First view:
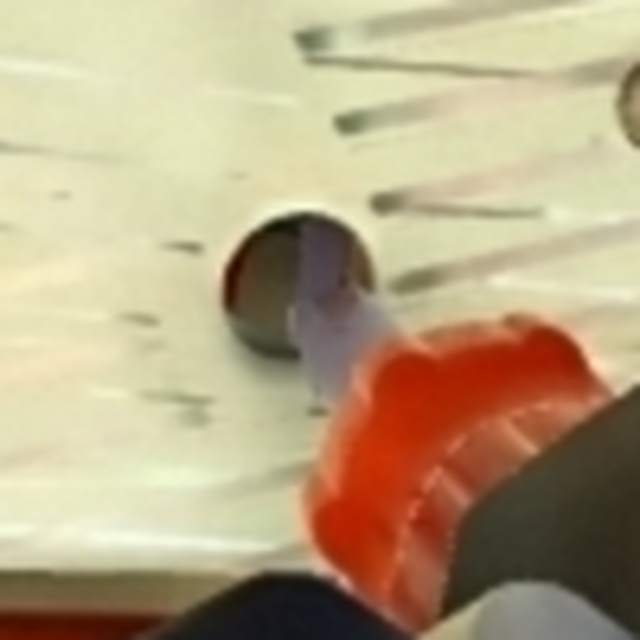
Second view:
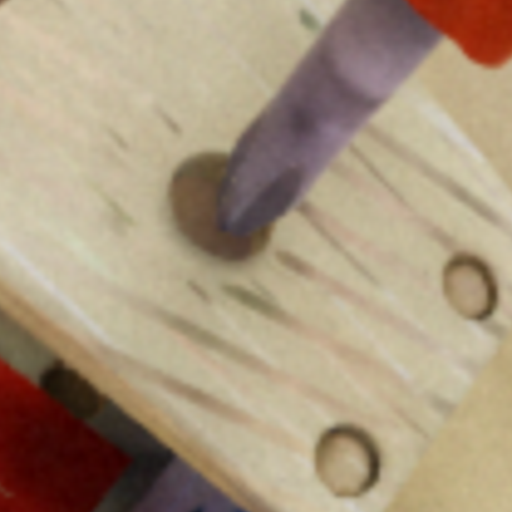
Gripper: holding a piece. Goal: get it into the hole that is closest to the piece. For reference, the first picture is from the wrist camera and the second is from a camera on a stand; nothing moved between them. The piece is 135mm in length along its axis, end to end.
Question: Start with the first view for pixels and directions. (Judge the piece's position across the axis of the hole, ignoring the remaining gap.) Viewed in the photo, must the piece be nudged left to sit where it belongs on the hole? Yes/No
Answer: Yes
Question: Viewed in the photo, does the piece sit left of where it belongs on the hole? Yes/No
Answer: No
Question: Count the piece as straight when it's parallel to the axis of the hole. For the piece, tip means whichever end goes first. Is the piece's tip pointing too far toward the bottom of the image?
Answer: Yes
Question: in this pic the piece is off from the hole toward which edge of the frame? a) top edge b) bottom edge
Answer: b
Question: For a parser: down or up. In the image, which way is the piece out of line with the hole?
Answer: down
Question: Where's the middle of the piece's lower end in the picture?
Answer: (315, 314)
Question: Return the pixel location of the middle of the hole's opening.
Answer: (298, 286)
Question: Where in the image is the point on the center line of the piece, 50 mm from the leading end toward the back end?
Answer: (450, 456)
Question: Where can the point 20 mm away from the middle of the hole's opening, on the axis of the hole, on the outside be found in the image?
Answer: (345, 362)
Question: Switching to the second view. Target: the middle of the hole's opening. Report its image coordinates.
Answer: (224, 205)
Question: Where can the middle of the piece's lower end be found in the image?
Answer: (228, 221)
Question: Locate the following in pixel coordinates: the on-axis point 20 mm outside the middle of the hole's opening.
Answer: (279, 142)
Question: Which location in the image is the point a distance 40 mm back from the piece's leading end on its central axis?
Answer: (375, 41)
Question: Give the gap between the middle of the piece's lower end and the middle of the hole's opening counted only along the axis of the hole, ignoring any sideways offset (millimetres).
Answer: 1 mm
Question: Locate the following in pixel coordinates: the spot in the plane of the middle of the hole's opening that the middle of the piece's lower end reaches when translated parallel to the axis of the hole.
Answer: (224, 225)
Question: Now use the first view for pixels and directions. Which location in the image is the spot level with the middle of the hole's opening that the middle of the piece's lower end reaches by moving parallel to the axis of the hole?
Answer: (312, 309)
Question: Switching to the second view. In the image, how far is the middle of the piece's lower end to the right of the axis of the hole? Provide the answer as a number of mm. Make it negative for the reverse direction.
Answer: 0
